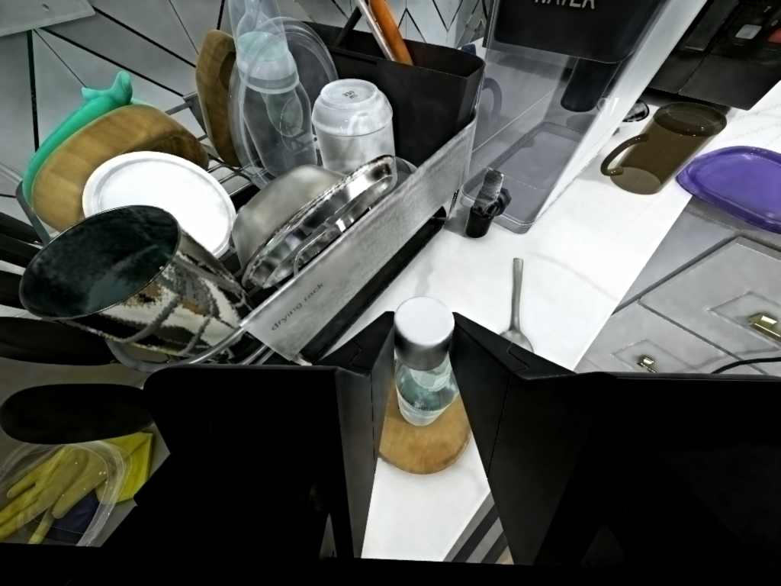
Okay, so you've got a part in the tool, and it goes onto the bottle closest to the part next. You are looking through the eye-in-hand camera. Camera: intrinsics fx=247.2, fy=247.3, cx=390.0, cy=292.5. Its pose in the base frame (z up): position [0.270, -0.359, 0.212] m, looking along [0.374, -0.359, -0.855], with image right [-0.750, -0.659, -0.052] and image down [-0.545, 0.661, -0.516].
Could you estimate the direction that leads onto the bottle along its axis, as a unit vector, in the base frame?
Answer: [0.00, 0.00, -1.00]
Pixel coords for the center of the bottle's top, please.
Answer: [433, 358]
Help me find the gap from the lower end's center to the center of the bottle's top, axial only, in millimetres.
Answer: 4.2 mm
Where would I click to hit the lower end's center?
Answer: [420, 346]
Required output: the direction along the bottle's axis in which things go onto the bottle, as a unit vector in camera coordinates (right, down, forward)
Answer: [0.05, 0.52, 0.86]
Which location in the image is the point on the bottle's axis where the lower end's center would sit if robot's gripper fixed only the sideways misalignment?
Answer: [434, 355]
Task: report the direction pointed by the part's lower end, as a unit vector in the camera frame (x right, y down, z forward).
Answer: [0.04, 0.66, 0.75]
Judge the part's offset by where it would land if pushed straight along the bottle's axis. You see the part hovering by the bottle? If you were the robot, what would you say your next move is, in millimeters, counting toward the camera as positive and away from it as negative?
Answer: +2.4 mm
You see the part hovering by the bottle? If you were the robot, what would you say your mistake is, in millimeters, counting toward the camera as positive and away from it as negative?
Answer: -2.4 mm
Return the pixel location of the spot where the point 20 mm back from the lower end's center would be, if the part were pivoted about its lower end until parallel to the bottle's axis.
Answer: [423, 328]
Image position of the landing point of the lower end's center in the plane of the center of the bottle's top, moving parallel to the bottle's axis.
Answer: [420, 349]
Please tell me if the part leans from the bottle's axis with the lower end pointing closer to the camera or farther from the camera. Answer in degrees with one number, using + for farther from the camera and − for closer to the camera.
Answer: -10
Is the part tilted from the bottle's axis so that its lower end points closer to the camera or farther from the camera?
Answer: closer
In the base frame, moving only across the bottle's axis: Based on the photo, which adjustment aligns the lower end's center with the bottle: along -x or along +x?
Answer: -x
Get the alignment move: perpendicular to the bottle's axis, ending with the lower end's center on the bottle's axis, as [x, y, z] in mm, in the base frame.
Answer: [-7.0, -0.5, 0.0]
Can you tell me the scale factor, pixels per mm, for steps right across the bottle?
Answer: 2.3
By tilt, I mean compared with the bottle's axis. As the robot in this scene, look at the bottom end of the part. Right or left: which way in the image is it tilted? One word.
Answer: right
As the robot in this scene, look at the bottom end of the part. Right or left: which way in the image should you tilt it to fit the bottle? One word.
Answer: left
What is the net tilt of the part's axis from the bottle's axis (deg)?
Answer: 10°
